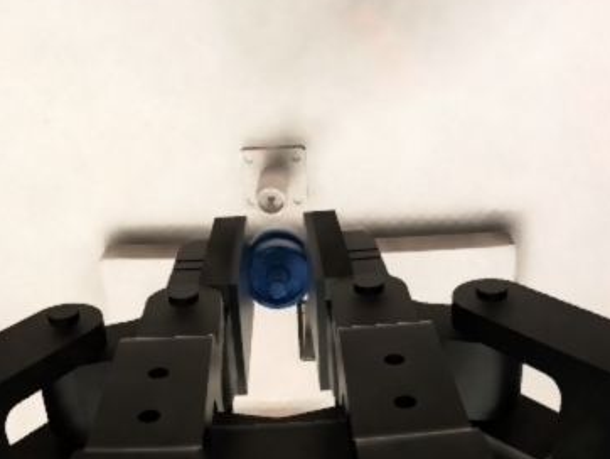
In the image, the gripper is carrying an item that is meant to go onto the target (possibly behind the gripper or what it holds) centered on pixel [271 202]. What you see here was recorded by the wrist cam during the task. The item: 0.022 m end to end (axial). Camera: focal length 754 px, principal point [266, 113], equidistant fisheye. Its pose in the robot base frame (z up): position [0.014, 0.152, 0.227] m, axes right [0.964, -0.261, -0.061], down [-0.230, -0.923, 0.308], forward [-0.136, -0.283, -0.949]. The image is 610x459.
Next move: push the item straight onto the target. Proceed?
Not yet. Tilt the item's tail end 13.5 deg further from the camera, pivoting on its leading end. Shift the item 0.32 cm to the left and 0.19 cm nearer to the camera. Then guide it straight on.
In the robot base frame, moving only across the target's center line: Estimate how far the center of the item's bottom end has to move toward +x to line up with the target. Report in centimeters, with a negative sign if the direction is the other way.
-0.23
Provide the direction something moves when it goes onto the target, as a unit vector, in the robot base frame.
[0.00, 0.00, -1.00]
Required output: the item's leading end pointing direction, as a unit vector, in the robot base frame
[-0.10, -0.21, -0.97]
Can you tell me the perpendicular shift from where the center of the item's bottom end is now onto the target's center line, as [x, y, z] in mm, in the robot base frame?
[-2.3, 2.9, 0.0]
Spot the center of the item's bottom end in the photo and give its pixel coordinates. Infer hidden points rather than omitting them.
[278, 257]
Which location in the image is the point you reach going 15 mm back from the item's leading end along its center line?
[278, 277]
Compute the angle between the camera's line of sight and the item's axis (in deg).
15.6 deg
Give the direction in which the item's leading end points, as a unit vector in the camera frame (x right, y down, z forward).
[0.01, -0.08, 1.00]
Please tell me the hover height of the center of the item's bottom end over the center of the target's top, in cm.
2.45 cm
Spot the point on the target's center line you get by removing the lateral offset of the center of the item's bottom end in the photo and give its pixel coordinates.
[264, 249]
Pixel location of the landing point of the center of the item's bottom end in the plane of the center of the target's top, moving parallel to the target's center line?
[282, 210]
